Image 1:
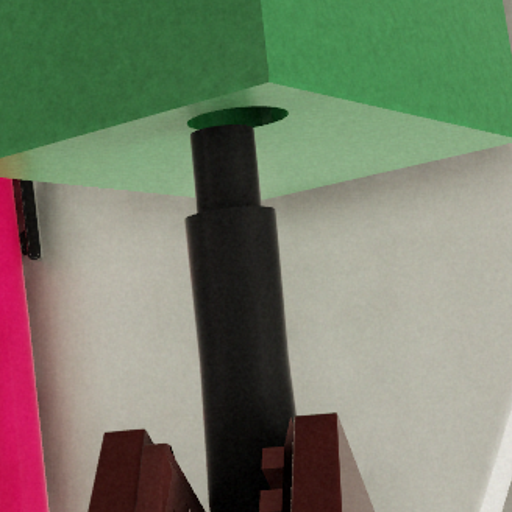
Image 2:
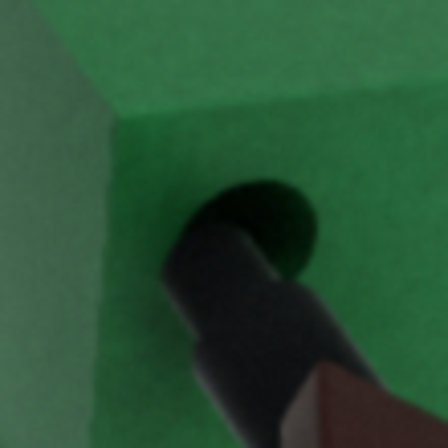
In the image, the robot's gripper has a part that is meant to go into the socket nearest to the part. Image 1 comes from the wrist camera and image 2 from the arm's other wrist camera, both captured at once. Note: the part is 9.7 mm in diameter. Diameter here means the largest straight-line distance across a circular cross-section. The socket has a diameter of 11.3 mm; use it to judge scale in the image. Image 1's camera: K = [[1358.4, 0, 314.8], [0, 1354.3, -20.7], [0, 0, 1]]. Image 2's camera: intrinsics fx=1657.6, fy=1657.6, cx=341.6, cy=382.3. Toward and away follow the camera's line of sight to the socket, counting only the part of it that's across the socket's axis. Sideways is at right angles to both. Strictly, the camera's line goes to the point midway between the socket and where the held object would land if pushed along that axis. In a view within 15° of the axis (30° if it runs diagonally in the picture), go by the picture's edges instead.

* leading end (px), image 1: (222, 132)
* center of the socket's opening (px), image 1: (237, 118)
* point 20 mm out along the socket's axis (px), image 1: (256, 301)
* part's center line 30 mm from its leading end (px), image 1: (250, 421)
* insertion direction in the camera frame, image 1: [-0.12, -0.94, 0.31]
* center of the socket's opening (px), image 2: (245, 249)
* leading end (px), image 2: (207, 266)
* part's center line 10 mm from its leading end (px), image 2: (267, 350)
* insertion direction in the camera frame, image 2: [-0.45, -0.60, 0.67]
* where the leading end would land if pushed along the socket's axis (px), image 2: (195, 250)
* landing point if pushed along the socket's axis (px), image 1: (220, 113)
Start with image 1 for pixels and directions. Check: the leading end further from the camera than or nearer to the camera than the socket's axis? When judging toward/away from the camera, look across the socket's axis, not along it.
nearer
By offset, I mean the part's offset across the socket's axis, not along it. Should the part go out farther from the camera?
Yes
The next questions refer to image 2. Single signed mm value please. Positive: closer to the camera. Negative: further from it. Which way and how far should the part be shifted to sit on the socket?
-2.7
